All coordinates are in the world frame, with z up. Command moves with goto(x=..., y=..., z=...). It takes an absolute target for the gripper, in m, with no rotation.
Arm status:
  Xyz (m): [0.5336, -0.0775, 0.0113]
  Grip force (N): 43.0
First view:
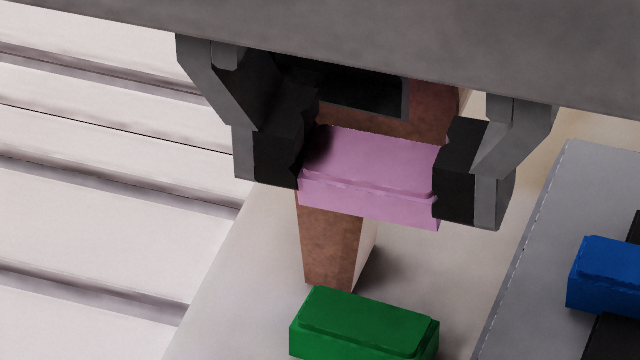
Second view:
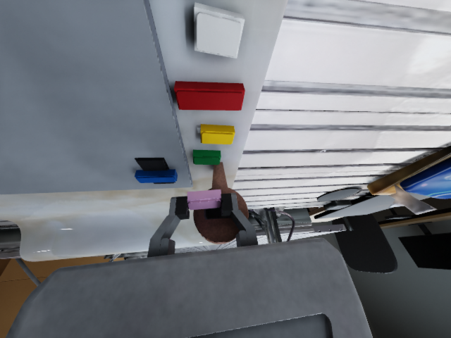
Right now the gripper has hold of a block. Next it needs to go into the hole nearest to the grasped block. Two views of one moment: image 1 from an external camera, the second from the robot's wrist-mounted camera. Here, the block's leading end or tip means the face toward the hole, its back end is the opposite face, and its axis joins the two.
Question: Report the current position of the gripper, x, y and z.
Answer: [0.5336, -0.0775, 0.0113]

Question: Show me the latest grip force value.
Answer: 43.0 N
